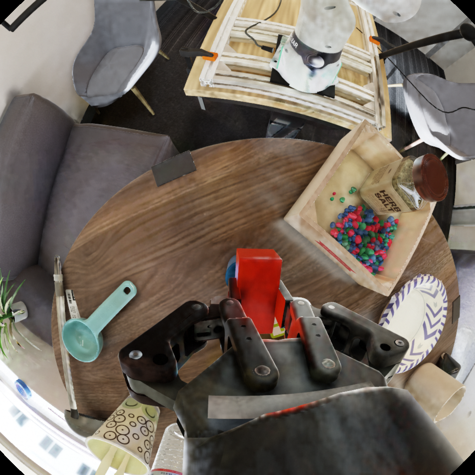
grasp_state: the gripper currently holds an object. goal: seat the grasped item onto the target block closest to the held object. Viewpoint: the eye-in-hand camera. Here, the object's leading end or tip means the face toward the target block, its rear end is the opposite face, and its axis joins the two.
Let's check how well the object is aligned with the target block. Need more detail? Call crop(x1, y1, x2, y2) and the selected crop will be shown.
crop(190, 240, 310, 360)
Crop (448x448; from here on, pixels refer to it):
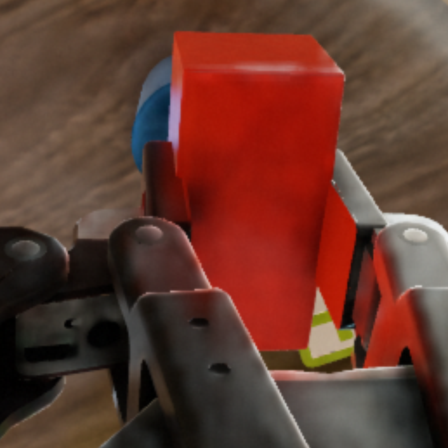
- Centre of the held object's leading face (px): (233, 163)
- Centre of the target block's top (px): (195, 141)
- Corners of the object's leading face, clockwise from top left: (173, 29), (311, 34), (284, 278), (159, 278)
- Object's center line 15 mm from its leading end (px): (243, 192)
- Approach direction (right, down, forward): [-0.01, -0.03, 1.00]
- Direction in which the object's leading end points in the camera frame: [-0.07, -0.20, 0.98]
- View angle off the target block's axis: 12 degrees

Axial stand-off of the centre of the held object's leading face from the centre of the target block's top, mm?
Unclear when looking along the axis: probably 0 to 19 mm. A look from the side would settle it.
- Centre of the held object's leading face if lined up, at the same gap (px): (196, 148)
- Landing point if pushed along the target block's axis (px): (230, 156)

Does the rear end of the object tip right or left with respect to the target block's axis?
Right

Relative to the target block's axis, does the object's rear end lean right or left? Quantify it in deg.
4 degrees right

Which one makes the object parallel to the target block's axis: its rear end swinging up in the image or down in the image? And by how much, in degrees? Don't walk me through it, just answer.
9 degrees up

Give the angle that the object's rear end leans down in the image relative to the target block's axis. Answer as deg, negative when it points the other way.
9

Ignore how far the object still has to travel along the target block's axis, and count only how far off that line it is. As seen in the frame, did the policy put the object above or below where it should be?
Below

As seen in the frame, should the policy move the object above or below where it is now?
Above
